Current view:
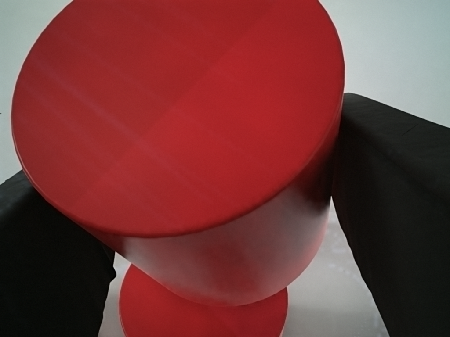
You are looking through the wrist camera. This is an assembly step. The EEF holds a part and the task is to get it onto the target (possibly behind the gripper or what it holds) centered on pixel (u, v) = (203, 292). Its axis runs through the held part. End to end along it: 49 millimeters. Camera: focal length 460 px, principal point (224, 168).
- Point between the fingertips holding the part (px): (209, 166)
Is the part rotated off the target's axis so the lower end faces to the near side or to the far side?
Far side
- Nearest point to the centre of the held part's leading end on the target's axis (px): (198, 228)
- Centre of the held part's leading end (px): (227, 204)
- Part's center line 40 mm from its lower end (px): (185, 108)
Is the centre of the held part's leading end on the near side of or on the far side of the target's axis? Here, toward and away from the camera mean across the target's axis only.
Far side
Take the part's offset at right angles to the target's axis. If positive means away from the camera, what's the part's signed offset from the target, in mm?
+6.3 mm
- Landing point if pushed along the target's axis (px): (226, 270)
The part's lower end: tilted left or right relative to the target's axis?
Right
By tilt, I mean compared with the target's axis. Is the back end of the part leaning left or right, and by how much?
Left, 10°
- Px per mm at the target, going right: 3.8
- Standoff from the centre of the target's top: 30.2 mm
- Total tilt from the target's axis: 18°
